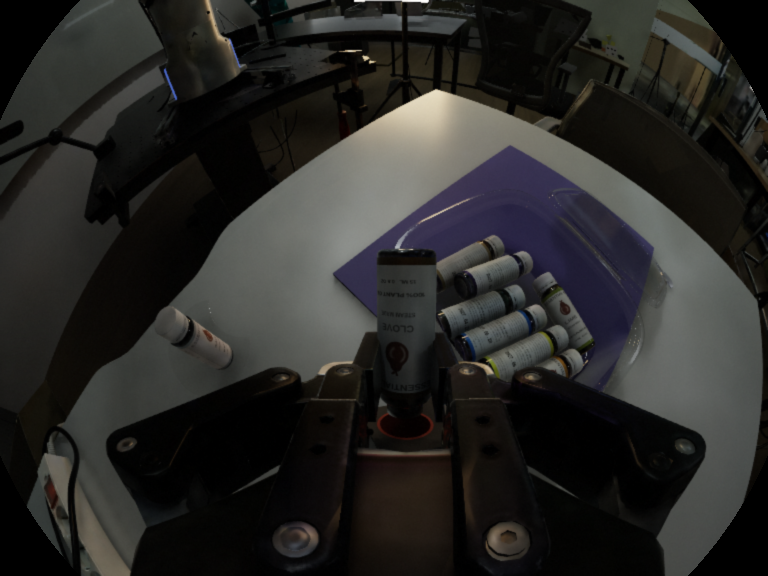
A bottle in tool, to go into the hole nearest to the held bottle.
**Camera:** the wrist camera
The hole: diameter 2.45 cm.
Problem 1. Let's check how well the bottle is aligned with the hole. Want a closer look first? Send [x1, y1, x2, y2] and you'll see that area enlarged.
[260, 90, 620, 450]
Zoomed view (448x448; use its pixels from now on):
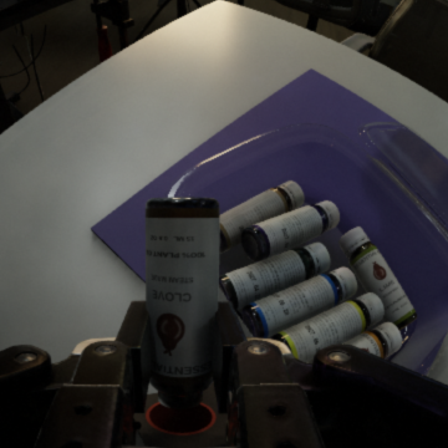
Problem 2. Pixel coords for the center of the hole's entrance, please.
(180, 415)
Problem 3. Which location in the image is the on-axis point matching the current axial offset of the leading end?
(182, 388)
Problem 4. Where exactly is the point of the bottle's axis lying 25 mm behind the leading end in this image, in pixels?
(181, 333)
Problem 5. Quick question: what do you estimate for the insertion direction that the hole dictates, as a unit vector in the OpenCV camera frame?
[-0.02, 1.00, 0.09]
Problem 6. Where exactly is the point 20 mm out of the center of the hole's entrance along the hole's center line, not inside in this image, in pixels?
(183, 370)
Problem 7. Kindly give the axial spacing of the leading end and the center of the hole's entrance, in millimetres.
12 mm
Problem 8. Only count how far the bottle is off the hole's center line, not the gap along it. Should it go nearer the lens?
No
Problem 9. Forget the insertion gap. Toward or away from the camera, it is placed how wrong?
Too much toward the camera
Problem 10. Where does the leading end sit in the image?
(180, 398)
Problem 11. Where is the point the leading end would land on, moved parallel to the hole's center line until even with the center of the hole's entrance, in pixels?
(178, 425)
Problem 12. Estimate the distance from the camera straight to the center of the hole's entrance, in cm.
14.5 cm
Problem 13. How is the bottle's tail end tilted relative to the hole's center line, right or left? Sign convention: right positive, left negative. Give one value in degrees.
-1
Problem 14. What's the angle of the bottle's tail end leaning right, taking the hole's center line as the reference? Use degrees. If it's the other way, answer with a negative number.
-1
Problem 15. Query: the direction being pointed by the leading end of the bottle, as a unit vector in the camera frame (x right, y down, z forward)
[0.00, 0.99, 0.10]
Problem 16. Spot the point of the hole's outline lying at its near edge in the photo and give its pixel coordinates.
(179, 432)
